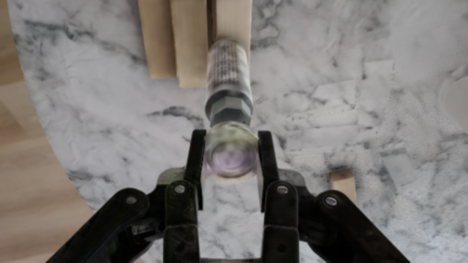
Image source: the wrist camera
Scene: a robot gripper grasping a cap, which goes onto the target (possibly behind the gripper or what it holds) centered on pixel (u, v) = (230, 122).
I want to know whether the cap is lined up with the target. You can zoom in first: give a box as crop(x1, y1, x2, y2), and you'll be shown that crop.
crop(190, 80, 300, 190)
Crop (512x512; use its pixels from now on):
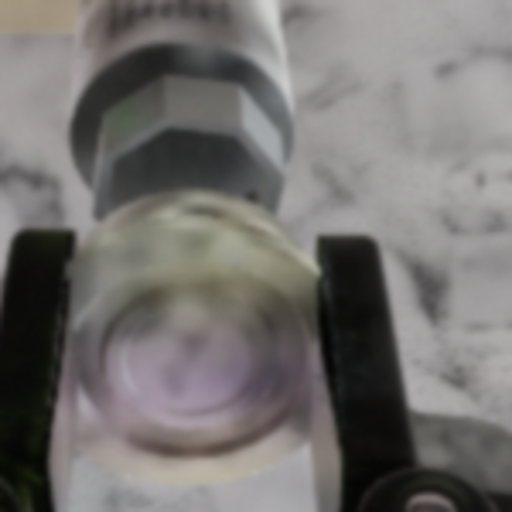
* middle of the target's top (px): (188,198)
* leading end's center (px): (190,294)
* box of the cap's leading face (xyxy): [64, 187, 315, 392]
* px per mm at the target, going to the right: 8.3
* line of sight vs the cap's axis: 36 deg
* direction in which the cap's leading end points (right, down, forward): [-0.01, -0.56, 0.83]
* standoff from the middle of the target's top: 15 mm
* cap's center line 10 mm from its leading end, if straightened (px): (192,352)
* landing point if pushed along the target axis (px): (187,215)
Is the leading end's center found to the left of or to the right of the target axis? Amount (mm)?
0 mm
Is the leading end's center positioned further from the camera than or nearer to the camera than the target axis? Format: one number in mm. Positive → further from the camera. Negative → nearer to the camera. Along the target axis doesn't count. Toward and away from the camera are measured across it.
+3
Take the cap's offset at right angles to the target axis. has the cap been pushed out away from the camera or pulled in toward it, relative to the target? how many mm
pushed out away from the camera, 3 mm
